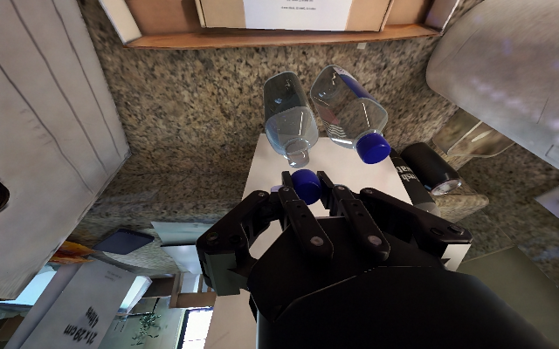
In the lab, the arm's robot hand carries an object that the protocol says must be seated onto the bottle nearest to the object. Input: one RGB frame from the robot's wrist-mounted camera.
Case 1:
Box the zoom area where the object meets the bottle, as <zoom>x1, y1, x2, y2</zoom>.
<zoom>250, 120, 350, 220</zoom>
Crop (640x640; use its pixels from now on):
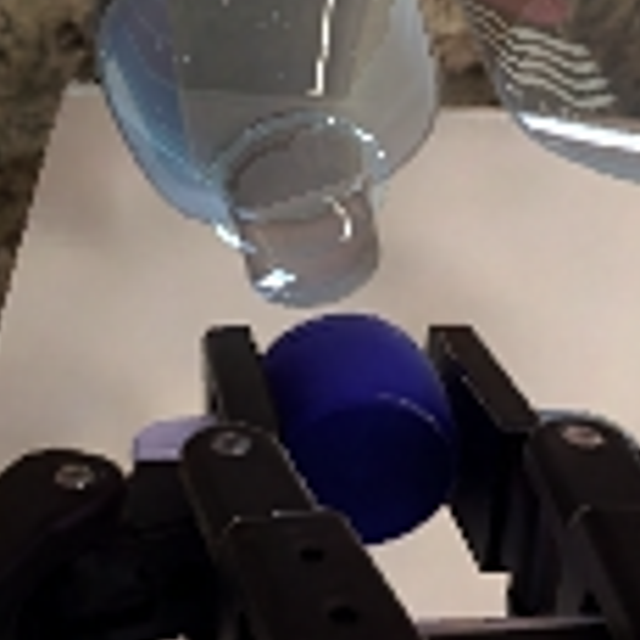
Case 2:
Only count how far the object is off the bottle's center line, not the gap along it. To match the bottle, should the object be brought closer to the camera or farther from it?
Closer
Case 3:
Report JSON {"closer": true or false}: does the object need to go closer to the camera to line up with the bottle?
{"closer": true}
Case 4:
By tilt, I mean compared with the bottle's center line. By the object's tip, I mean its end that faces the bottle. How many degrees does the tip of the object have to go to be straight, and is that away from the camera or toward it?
15°, toward the camera
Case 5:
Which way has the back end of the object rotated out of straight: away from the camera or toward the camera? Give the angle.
Toward the camera, 15°
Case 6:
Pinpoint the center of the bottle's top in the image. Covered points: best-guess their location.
(313, 262)
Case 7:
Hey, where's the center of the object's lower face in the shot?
(337, 387)
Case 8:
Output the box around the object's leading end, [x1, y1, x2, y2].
[246, 310, 428, 459]
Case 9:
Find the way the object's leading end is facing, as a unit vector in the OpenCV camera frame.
[-0.04, -0.55, 0.83]
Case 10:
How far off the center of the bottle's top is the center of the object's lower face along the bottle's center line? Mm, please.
25.0 mm
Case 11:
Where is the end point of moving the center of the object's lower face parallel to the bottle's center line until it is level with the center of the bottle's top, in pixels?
(311, 274)
